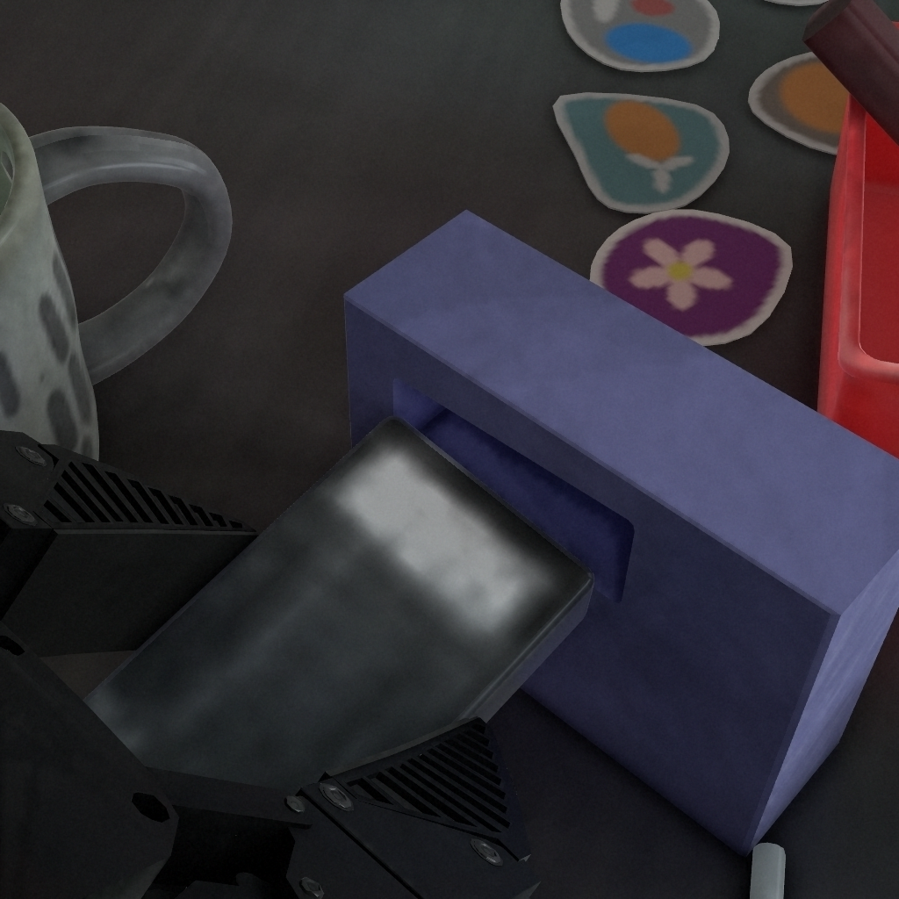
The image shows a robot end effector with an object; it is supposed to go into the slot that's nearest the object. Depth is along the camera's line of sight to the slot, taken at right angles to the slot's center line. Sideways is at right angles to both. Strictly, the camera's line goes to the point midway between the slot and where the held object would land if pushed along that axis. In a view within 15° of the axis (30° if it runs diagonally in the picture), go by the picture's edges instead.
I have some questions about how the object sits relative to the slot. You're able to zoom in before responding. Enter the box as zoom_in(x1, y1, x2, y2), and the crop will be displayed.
zoom_in(70, 280, 630, 840)
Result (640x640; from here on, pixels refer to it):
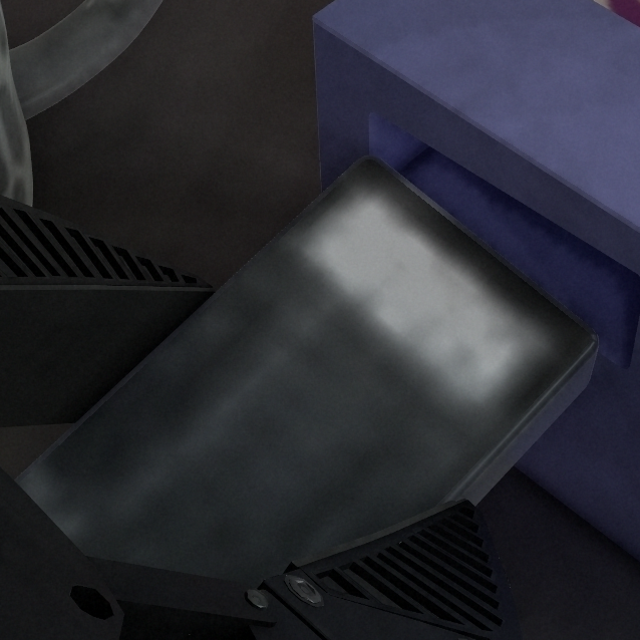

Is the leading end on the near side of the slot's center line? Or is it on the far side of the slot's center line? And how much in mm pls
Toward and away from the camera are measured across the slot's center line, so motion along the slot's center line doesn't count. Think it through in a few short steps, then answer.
Leading end at (482,258), slot at (496,232)
Gap along the axis ≈ 2.0 mm
Pushed straight in, it lands at (490,251)
Its miss has a component of 17.4 px to the far side
Scale that way ≈ 3.02 px/mm
Offset = 17.4 / 3.02 = 5.8 mm
=> 5.8 mm to the far side

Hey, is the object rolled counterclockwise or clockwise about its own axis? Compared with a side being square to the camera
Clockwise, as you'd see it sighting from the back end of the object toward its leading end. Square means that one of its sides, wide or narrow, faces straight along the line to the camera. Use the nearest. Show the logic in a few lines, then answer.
Across its leading end, its midline runs from (371,165) to (600,356)
Square to the camera, that would run from (374,149) to (591,367)
So it's rolled about 16° counterclockwise
=> counterclockwise

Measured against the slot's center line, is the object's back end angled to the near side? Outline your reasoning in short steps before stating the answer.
If it were straight, the object would be seen about 60° from end-on
It's seen about 71° from end-on
Its back end leans 71 - 60 = 11° to the far side, so its leading end points to the near side
=> no

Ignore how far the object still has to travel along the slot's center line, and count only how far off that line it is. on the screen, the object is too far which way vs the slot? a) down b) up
a

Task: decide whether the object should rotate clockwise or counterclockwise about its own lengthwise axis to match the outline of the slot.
counterclockwise

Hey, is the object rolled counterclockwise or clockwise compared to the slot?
clockwise
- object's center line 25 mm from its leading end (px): (382,358)
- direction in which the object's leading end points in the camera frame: [0.68, -0.66, 0.33]
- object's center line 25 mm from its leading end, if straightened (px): (382,344)
